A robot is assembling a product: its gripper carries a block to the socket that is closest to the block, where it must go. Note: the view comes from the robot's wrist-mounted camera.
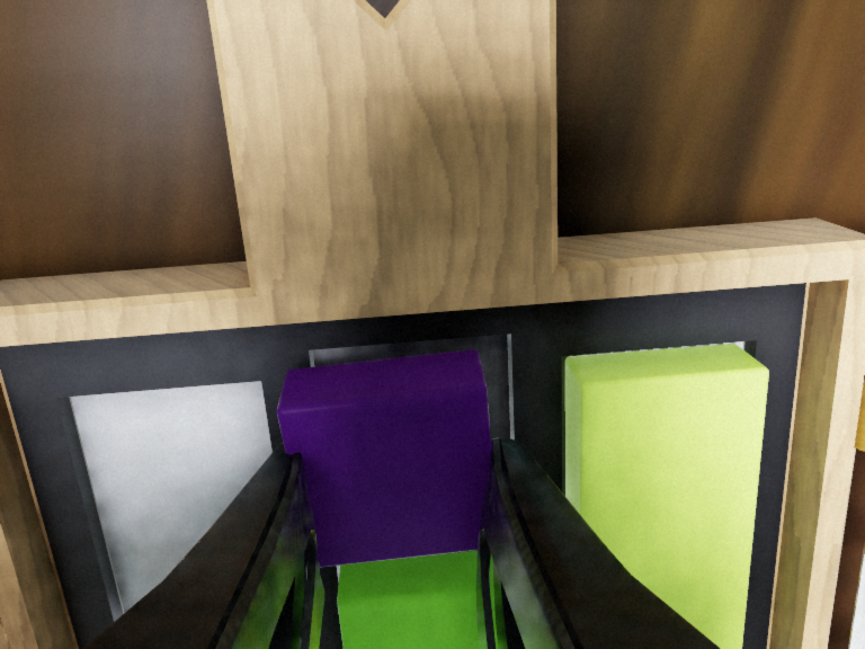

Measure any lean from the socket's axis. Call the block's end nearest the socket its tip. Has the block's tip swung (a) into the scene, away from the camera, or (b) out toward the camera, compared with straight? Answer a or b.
b
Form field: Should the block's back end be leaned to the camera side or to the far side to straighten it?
The back end should be leaned 6.5° to the camera side.
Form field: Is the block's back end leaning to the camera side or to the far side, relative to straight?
The back end leans 6.5° to the far side.
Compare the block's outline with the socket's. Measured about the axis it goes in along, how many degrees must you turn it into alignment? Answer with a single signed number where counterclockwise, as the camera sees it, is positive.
-2.1 degrees
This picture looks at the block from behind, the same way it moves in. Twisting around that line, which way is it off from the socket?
Counterclockwise.
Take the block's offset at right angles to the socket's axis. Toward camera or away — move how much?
0.6 mm away from the camera.
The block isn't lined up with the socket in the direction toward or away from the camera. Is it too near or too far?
Too near
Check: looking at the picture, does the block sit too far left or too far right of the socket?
Too far left
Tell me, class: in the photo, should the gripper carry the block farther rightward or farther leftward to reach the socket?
It should carry it farther rightward.
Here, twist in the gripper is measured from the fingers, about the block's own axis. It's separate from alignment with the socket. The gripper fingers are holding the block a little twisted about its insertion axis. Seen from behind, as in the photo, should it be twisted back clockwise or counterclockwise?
Clockwise
